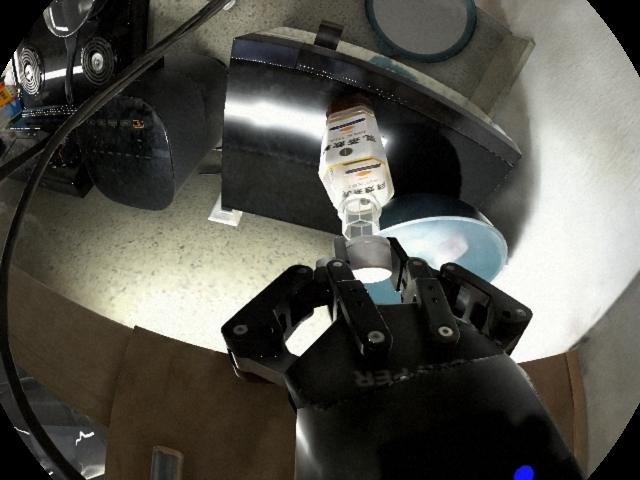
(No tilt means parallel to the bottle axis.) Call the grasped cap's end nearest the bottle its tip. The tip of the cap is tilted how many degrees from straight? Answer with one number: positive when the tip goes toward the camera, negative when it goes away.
+14°
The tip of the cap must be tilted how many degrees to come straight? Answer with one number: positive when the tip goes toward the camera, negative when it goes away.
-14°
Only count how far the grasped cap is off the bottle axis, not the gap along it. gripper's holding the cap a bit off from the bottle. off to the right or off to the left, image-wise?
to the right
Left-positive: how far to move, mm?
3.3 mm
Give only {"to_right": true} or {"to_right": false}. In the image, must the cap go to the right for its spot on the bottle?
{"to_right": false}
